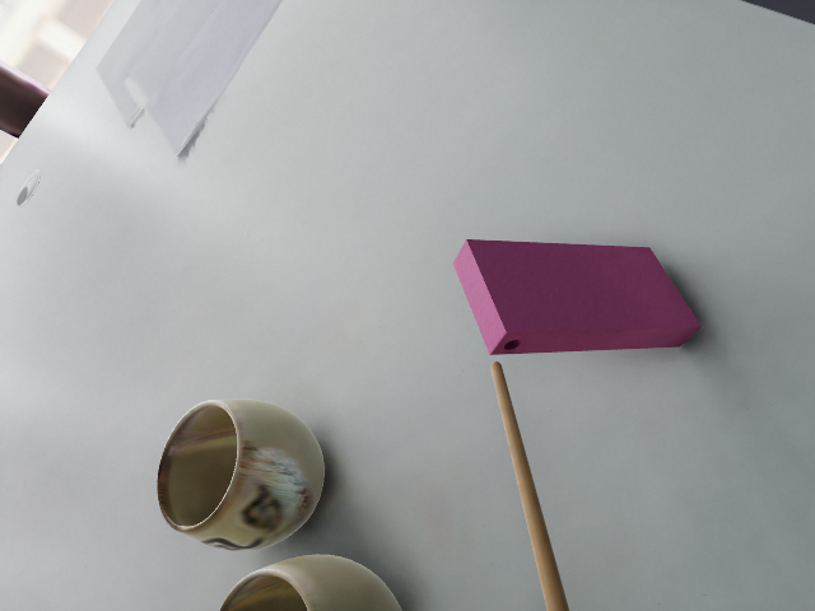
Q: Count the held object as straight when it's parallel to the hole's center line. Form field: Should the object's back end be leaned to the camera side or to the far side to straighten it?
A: The back end should be leaned 16° to the far side.
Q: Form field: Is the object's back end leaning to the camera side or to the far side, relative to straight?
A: The back end leans 16° to the camera side.
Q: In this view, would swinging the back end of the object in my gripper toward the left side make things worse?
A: Yes
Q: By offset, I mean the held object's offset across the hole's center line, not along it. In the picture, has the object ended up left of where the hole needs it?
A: Yes
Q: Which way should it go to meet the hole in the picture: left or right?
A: Right
